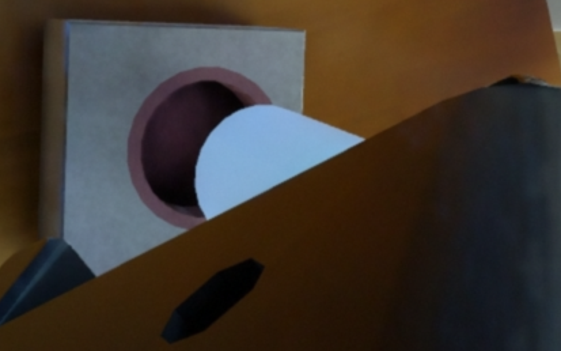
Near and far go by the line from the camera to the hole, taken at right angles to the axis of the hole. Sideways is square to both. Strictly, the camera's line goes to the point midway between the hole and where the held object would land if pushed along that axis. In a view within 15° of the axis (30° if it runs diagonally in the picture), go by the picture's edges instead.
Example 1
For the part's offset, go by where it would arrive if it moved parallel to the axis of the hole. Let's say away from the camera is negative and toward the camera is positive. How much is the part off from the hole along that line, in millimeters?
-4.7 mm
